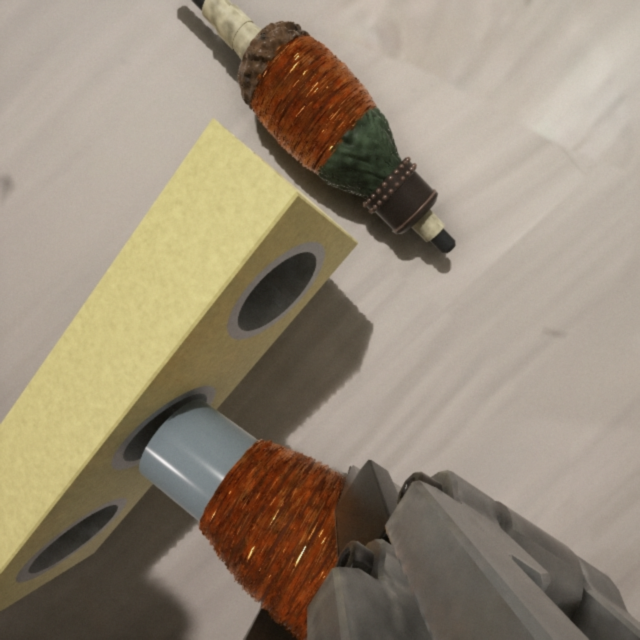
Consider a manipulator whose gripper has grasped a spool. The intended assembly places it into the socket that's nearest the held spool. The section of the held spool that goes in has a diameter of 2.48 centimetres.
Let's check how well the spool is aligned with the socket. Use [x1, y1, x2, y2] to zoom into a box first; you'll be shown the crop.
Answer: [110, 310, 440, 640]
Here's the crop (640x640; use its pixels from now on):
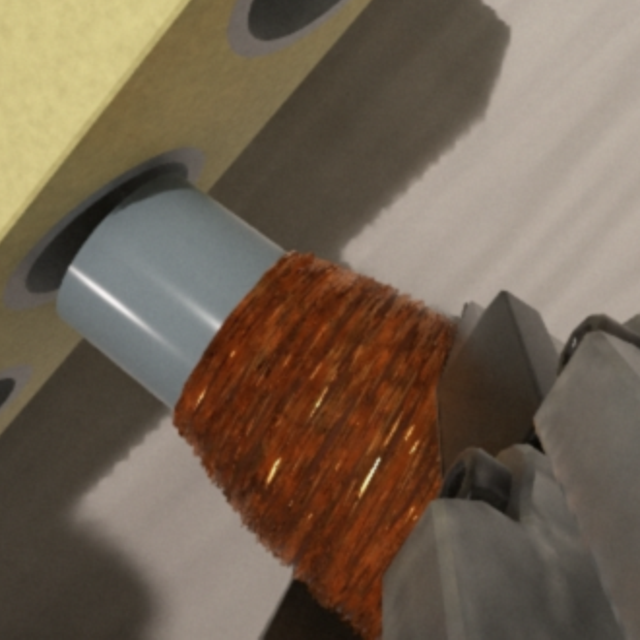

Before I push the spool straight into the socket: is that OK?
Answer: Not yet. Tilt the spool's back end 12° to the left and 6° away from the viewer, pivoting on its leading end. Then push it straight in.
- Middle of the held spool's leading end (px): (125, 245)
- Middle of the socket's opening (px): (112, 227)
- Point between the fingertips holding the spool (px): (414, 415)
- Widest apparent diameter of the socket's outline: 201 px
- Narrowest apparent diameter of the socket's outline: 55 px
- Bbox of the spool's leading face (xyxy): [56, 173, 185, 320]
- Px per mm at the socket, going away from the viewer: 2.0
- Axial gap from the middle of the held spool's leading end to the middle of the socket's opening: 4 mm
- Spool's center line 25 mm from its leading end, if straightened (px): (233, 380)
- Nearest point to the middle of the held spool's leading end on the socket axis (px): (127, 245)
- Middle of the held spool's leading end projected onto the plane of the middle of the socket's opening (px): (110, 226)
